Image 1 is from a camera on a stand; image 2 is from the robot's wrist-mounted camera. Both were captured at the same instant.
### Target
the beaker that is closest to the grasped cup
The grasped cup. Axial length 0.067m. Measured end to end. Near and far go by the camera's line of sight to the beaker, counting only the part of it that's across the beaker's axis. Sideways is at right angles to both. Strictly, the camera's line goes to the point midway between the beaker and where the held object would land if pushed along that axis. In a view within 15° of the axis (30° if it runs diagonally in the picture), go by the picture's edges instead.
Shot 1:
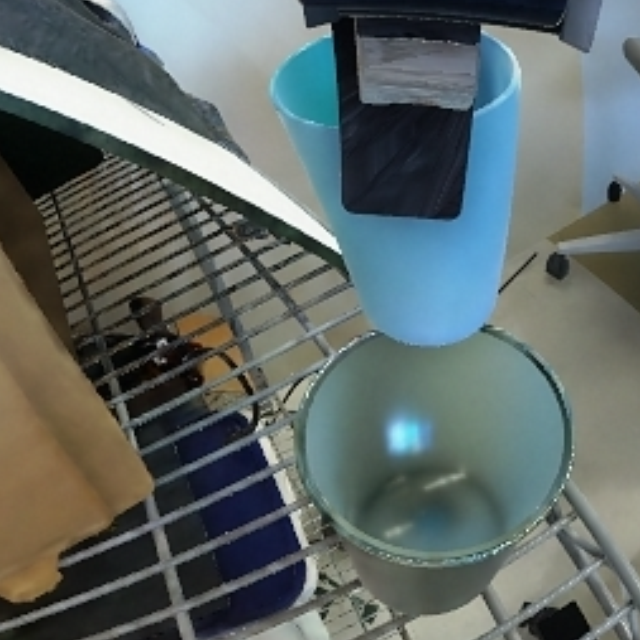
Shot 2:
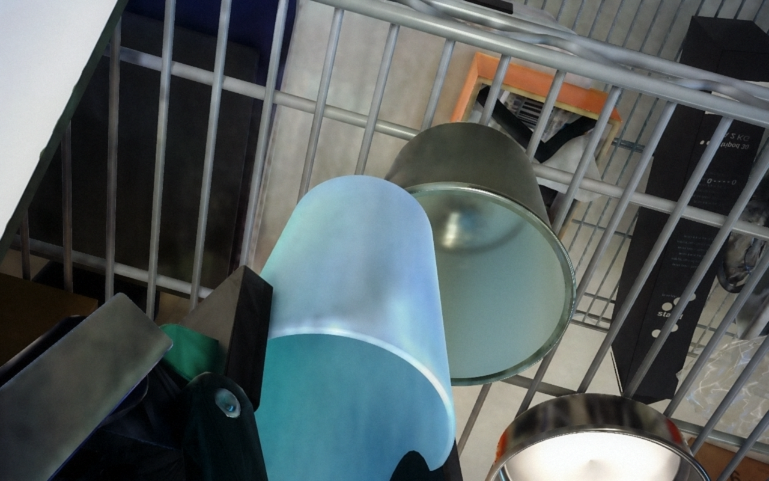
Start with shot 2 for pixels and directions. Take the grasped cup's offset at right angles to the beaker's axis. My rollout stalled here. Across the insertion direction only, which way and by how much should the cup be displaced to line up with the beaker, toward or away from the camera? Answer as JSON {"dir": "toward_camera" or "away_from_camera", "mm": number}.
{"dir": "away_from_camera", "mm": 22}

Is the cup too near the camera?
Yes

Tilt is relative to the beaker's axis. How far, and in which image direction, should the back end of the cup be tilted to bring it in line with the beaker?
5° to the left

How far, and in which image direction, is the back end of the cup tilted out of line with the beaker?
5° to the right

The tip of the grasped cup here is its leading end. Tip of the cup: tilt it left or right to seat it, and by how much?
Right by 5°

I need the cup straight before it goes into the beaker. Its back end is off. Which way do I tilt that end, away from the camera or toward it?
Toward the camera.

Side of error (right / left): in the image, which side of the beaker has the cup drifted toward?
Left

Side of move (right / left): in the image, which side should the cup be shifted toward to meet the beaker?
Right
